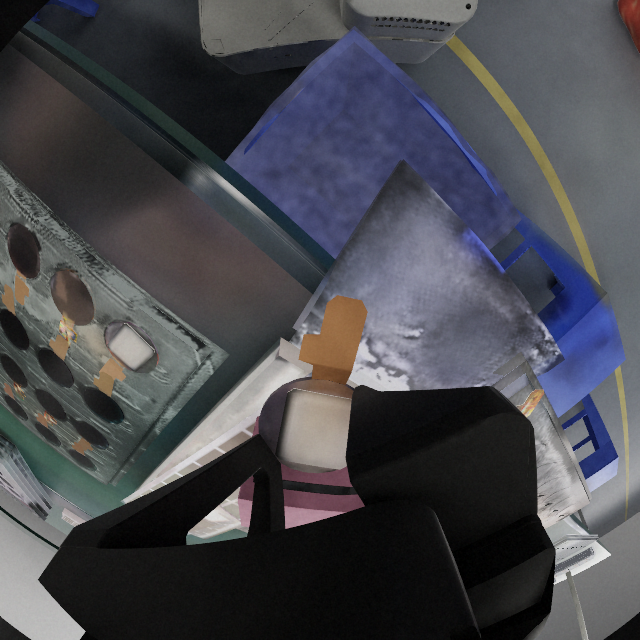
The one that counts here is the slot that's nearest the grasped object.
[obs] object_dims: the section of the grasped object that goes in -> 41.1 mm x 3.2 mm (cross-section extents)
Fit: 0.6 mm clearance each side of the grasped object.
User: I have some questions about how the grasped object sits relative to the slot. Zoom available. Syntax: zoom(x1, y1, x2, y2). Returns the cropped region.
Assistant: zoom(130, 230, 500, 600)
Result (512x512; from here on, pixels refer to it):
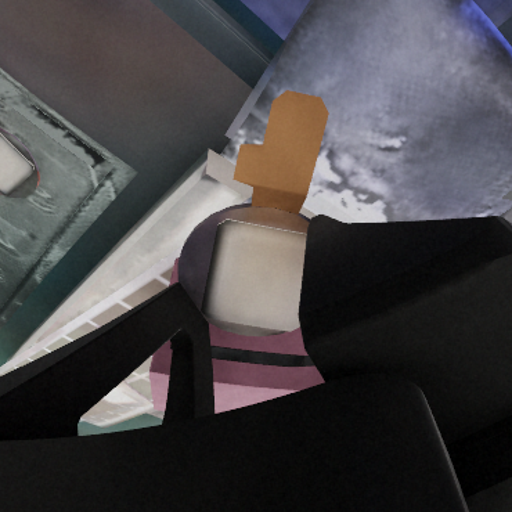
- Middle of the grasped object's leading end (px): (244, 333)
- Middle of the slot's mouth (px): (243, 356)
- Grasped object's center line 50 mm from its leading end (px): (279, 175)
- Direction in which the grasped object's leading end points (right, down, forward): [-0.17, 0.94, 0.28]
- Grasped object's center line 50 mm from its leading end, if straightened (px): (275, 207)
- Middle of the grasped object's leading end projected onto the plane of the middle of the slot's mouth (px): (235, 371)
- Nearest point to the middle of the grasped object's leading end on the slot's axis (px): (254, 315)
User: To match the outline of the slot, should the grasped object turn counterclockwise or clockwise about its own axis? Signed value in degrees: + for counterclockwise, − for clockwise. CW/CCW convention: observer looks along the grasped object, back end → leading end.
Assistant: 0
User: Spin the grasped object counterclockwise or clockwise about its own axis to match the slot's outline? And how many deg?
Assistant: 0°
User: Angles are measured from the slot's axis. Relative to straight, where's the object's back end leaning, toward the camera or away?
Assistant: It's leaning away from the camera.
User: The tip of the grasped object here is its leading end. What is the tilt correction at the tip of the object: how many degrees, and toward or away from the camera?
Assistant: 15° away from the camera
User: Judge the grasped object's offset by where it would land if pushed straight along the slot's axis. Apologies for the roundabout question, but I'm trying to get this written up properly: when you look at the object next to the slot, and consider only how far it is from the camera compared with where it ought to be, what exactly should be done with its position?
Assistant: Move it farther from the camera
